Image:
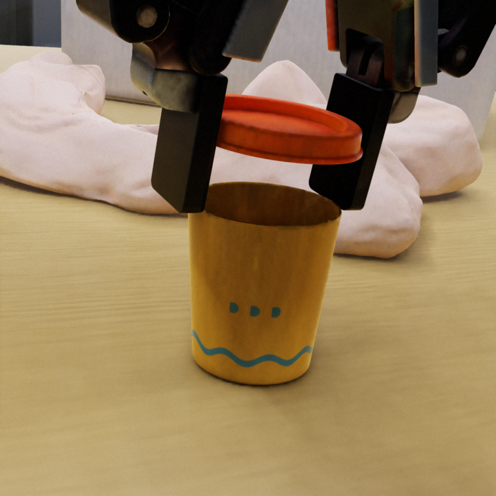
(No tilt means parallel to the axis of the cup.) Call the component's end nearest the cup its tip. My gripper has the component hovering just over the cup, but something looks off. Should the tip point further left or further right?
Further right.
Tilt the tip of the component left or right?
Right
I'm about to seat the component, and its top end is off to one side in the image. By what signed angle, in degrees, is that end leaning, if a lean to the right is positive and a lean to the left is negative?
3°
